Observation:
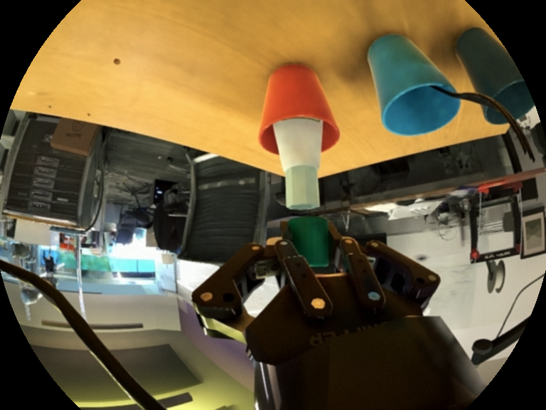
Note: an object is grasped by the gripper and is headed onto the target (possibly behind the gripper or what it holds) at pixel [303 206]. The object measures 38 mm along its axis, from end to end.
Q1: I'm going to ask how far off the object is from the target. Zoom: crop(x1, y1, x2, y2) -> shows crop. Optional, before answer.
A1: crop(270, 180, 370, 280)
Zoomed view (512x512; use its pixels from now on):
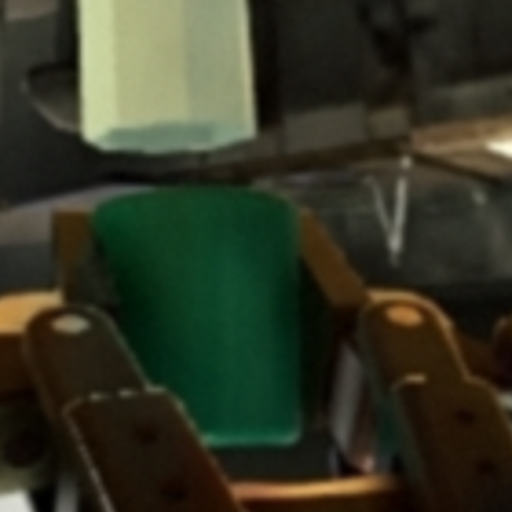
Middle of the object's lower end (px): (194, 209)
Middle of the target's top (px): (170, 138)
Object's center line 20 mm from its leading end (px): (195, 330)
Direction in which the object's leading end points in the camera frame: [0.03, -0.95, 0.31]
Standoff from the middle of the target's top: 12.1 mm
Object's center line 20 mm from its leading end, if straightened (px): (199, 331)
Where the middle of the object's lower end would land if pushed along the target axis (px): (191, 136)
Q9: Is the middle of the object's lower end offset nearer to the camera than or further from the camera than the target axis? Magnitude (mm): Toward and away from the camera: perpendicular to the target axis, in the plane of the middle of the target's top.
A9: Hard to tell from this view: somewhere between 8.0 mm nearer and 7.0 mm further. I'd look again from closer, or from another side.
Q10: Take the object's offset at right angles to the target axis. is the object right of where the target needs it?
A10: yes
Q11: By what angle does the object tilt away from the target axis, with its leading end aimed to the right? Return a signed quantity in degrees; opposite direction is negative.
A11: 2
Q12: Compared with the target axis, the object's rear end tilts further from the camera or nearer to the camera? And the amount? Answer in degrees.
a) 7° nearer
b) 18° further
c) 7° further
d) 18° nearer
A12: a
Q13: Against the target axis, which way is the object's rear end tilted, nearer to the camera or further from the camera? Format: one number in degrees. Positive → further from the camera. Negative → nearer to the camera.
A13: -7
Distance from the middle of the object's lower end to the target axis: 3.5 mm
